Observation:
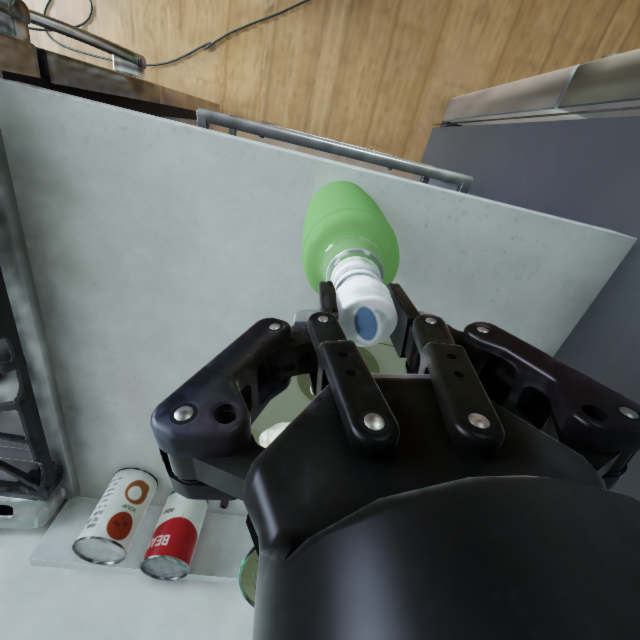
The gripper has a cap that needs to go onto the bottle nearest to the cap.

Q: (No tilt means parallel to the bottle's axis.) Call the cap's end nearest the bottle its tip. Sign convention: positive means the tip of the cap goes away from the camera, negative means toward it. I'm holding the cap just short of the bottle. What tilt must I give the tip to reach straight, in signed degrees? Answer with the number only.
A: 9
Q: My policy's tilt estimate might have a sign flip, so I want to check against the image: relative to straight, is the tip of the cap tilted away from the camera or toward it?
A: The tip is tilted toward the camera.
